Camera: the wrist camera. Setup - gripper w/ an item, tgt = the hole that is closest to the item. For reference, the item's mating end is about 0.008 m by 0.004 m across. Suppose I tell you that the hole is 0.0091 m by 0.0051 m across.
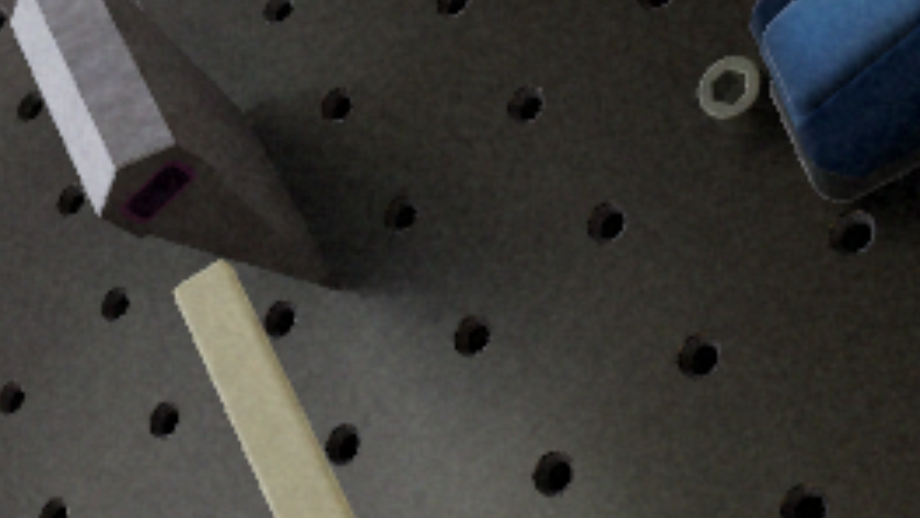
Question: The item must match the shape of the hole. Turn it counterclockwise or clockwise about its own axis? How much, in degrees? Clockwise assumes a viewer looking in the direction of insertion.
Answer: 14.6° counterclockwise
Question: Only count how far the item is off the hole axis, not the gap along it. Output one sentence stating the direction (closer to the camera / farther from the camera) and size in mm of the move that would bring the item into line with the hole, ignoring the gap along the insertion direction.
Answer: Move it 5 mm farther from the camera.
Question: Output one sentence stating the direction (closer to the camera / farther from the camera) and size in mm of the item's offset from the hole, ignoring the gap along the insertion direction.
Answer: The item is 5 mm closer to the camera.
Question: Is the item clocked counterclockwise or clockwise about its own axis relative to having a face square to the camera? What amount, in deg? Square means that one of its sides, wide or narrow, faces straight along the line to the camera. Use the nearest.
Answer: 11.2° counterclockwise
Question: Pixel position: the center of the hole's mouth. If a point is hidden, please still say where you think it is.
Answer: (158, 192)
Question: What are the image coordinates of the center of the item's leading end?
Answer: (202, 278)
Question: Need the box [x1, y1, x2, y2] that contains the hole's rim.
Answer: [122, 163, 193, 220]
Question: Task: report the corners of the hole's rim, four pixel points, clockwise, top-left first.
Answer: (122, 207), (169, 163), (193, 176), (147, 220)
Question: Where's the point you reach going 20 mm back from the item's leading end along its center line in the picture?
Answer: (257, 394)
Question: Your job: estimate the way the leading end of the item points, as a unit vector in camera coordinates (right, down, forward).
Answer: [-0.35, -0.63, 0.69]
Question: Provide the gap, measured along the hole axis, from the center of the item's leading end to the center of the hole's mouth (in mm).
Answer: 21
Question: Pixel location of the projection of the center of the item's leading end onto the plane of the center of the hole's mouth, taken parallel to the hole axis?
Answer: (148, 168)
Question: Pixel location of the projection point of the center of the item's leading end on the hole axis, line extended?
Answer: (212, 302)
